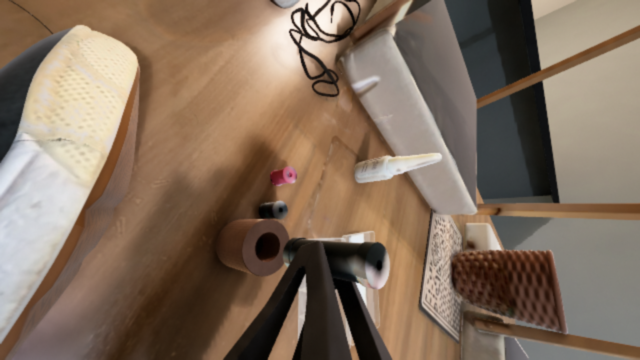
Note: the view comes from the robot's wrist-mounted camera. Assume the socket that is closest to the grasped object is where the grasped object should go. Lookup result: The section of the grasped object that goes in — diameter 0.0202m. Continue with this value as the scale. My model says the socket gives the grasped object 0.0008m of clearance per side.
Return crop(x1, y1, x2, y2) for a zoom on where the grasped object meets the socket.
crop(180, 170, 370, 360)
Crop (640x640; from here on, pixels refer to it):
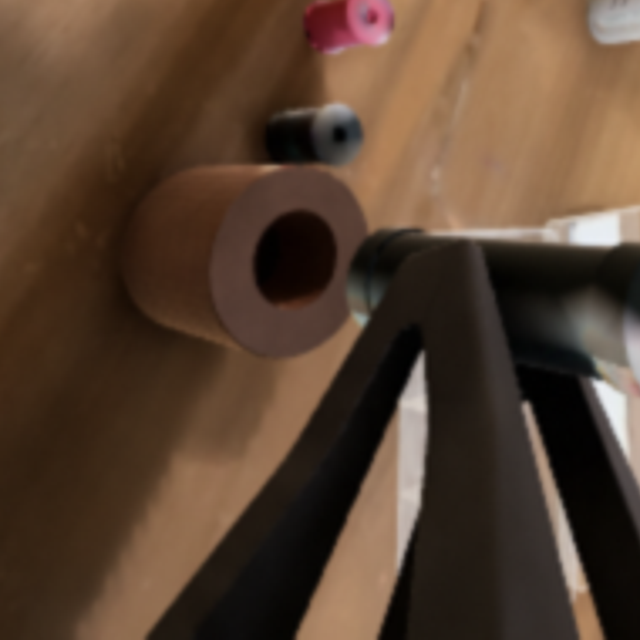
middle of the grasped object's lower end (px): [387, 280]
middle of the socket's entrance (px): [297, 259]
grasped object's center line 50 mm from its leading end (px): [598, 310]
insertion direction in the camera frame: [-0.70, 0.14, 0.70]
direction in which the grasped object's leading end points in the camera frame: [-0.70, 0.14, 0.70]
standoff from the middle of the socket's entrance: 33.6 mm
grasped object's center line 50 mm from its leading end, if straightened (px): [599, 311]
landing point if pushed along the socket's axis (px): [294, 266]
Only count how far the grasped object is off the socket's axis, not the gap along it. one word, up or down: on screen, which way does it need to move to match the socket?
up
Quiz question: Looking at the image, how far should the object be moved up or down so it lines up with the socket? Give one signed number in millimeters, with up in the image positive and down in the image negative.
+1.7 mm
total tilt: 0°
